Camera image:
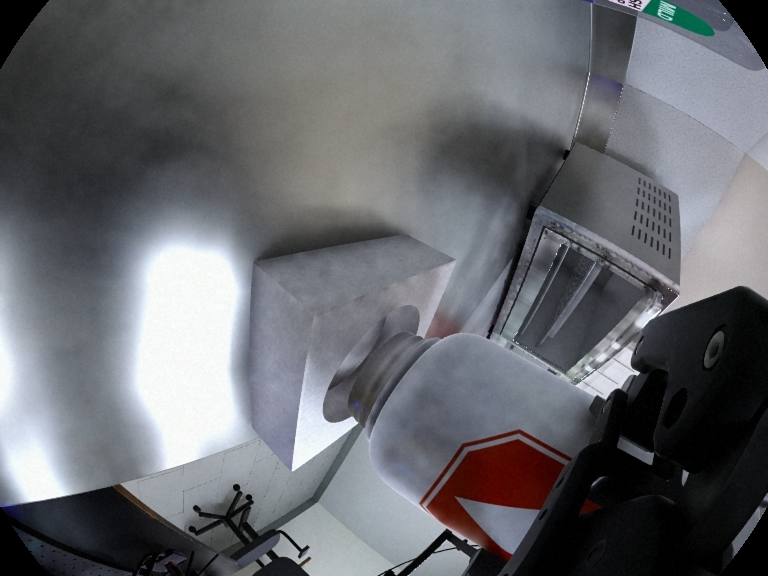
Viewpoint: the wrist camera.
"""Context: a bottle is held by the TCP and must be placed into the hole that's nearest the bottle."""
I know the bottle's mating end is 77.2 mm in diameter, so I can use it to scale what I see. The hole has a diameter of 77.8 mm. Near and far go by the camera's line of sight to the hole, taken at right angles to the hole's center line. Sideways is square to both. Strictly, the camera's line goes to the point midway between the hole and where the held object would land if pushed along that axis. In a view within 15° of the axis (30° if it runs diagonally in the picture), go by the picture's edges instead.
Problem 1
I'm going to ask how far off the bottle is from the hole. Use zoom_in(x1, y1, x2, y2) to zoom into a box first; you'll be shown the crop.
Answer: zoom_in(250, 196, 630, 576)
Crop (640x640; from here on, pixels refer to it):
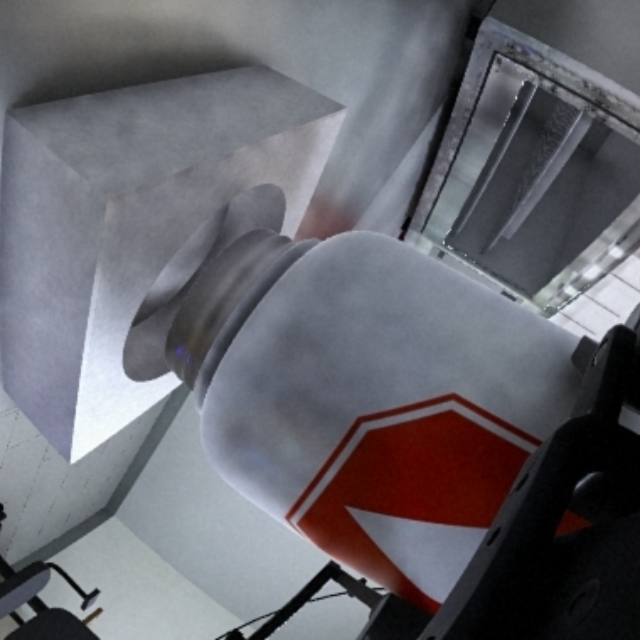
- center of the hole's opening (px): [212, 288]
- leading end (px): [224, 302]
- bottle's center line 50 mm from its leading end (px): [352, 386]
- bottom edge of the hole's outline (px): [138, 381]
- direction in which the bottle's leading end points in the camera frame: [-0.77, -0.42, 0.49]
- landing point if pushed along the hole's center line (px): [215, 295]
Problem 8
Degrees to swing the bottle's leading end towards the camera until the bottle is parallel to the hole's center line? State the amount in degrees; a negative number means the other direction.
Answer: 3.7
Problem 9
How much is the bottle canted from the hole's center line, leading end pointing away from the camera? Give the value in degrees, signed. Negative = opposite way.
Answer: 3.7
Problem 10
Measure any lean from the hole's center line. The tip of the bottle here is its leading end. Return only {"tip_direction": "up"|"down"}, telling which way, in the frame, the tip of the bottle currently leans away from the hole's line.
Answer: {"tip_direction": "down"}
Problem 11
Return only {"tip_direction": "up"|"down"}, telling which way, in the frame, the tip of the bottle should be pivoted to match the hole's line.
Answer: {"tip_direction": "up"}
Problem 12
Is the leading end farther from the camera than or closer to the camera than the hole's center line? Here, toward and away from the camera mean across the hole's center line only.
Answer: farther
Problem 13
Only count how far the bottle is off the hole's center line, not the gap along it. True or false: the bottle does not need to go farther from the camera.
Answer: True
